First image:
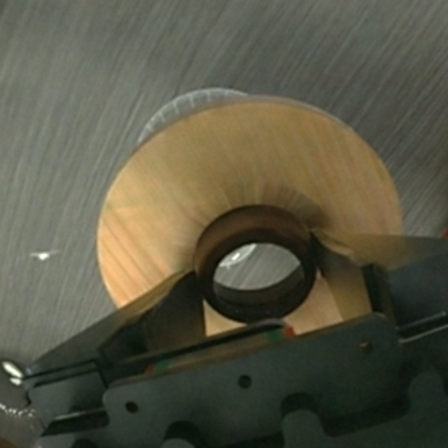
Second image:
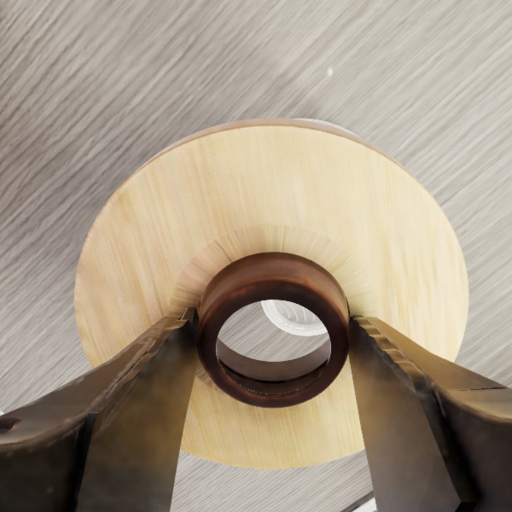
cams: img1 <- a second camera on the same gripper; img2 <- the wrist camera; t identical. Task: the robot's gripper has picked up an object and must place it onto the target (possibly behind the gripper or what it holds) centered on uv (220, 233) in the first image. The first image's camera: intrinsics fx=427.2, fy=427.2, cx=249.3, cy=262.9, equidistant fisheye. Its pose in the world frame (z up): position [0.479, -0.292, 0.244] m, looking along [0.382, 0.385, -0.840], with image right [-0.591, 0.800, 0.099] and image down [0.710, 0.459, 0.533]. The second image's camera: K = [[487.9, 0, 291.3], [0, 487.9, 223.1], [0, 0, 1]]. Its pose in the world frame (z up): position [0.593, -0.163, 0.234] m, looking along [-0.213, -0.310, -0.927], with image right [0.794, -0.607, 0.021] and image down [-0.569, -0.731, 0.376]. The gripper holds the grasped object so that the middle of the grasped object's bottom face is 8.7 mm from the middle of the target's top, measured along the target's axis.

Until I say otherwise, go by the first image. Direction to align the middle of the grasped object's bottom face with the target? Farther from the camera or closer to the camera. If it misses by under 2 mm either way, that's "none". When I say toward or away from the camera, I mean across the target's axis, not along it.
none
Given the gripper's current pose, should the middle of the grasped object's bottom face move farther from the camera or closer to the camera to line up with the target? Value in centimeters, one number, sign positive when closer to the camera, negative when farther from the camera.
0.16
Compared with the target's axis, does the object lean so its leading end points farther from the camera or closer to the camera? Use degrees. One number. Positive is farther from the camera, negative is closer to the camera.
-2
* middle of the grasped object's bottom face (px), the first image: (251, 242)
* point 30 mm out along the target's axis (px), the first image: (223, 272)
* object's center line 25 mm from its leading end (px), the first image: (258, 278)
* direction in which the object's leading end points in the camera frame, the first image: [-0.10, -0.56, 0.82]
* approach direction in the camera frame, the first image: [-0.10, -0.53, 0.84]
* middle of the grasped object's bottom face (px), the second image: (274, 301)
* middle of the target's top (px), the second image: (308, 297)
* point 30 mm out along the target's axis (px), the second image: (313, 349)
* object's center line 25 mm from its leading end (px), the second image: (273, 345)
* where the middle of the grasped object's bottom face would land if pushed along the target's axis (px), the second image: (274, 288)
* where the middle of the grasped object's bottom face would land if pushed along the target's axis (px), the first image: (249, 232)
